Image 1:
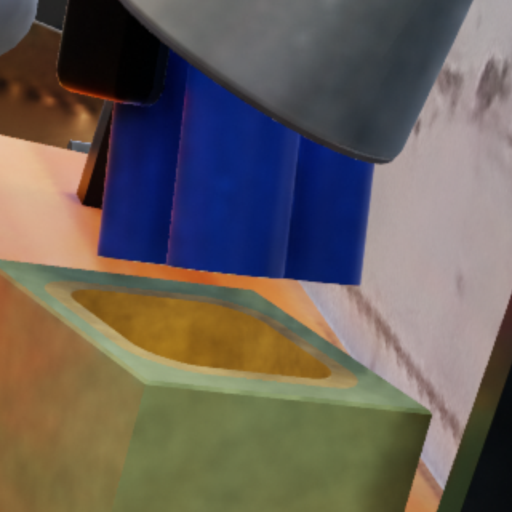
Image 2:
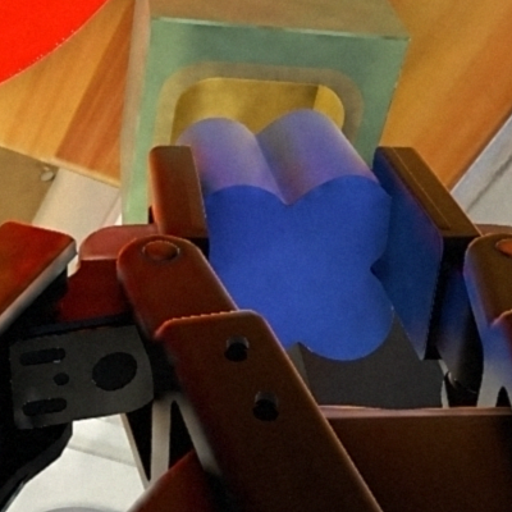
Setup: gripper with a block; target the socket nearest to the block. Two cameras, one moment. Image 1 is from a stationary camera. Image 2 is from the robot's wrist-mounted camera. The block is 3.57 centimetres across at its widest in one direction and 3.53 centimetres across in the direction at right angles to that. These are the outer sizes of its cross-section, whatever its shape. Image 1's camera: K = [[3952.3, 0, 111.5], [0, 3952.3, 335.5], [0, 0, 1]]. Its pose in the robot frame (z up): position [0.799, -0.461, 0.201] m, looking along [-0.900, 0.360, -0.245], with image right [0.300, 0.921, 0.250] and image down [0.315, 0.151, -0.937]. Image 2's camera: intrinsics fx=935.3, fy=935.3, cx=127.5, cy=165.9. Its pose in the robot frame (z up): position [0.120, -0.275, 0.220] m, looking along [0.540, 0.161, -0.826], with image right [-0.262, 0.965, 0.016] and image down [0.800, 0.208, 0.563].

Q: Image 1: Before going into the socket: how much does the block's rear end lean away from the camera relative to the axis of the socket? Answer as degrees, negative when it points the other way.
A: 11
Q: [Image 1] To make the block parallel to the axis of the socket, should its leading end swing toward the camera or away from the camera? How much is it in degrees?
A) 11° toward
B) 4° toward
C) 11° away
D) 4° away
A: C
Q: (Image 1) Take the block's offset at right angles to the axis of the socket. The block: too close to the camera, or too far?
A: Too close
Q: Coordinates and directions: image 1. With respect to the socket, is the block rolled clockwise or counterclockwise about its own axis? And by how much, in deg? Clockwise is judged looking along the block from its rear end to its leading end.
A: counterclockwise, 10°
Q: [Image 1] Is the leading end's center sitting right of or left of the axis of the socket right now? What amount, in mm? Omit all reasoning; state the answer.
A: right, 1.6 mm
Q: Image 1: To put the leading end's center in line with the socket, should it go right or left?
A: left
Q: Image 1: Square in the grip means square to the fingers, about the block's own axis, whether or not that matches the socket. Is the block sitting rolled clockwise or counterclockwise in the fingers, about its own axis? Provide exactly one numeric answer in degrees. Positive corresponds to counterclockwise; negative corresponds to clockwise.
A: 5
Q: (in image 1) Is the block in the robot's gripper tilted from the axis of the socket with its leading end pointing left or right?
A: right
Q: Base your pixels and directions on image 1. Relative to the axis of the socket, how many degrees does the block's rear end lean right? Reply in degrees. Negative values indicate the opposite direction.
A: -9
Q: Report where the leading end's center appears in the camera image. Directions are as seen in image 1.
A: (228, 271)
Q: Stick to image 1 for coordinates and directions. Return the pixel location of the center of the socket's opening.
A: (201, 333)
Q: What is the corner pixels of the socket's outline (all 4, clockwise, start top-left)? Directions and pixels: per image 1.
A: (52, 284), (241, 306), (351, 382), (156, 361)
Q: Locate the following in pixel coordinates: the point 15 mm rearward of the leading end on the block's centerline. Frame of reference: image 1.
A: (238, 179)
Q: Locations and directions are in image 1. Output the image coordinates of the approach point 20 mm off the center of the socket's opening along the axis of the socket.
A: (232, 217)
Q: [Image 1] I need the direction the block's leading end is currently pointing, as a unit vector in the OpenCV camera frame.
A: [-0.11, 0.99, 0.04]
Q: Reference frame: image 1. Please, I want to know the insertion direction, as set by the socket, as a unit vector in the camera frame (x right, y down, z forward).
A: [-0.25, 0.94, 0.25]
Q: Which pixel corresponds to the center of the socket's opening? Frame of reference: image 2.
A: (251, 154)
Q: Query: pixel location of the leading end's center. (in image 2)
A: (259, 192)
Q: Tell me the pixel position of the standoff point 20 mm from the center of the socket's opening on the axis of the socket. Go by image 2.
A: (264, 208)
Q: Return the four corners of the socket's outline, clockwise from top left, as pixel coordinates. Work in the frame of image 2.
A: (179, 73), (352, 87), (315, 225), (159, 214)
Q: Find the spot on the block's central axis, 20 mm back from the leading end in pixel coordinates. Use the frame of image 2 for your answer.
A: (274, 230)
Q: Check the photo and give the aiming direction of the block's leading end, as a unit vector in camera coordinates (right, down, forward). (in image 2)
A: [-0.02, -0.34, 0.94]
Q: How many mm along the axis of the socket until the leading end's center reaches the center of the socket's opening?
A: 11.6 mm
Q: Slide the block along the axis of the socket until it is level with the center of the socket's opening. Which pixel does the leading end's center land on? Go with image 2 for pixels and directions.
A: (252, 162)
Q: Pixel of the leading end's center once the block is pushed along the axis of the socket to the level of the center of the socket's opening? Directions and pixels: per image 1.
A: (210, 338)
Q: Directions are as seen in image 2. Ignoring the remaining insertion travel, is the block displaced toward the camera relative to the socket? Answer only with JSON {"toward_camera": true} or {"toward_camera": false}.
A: {"toward_camera": false}
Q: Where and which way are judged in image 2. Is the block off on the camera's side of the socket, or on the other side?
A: the other side
